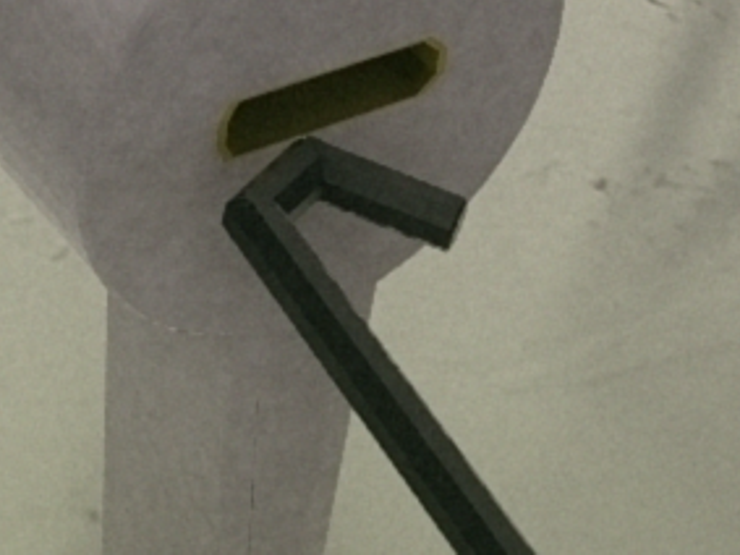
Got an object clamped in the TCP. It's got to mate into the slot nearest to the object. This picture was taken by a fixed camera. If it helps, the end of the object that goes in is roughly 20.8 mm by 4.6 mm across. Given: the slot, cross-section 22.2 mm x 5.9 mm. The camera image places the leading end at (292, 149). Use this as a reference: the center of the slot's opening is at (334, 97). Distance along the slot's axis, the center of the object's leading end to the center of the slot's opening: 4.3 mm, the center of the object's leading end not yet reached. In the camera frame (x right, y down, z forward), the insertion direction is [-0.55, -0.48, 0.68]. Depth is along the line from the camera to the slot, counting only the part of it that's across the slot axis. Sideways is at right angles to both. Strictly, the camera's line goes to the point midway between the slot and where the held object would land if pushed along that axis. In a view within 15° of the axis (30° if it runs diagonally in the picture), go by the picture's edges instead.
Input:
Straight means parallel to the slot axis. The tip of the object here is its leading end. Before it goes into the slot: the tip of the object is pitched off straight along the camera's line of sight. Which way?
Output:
Away from the lens
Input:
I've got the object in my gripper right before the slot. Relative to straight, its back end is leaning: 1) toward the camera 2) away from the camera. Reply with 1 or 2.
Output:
1
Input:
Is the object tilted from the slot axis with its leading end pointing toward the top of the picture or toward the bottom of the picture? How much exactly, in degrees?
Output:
up, 6°
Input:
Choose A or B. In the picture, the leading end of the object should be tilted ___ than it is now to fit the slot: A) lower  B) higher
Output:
A
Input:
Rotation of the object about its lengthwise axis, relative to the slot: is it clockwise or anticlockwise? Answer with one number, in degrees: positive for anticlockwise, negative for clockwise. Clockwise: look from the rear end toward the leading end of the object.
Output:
-6
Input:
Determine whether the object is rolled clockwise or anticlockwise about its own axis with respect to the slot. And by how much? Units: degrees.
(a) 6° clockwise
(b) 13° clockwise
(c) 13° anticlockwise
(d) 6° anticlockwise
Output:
a
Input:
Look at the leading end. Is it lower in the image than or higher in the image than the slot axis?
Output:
lower
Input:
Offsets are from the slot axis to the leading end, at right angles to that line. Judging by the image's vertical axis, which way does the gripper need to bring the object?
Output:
Up
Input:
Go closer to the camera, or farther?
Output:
Farther.
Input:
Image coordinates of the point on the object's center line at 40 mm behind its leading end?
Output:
(537, 473)
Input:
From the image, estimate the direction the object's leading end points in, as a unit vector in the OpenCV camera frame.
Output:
[-0.46, -0.54, 0.71]
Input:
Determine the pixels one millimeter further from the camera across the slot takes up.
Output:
7.3
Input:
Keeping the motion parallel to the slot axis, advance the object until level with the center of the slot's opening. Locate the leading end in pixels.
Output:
(264, 121)
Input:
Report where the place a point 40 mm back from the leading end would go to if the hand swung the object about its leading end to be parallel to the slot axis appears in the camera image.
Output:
(584, 442)
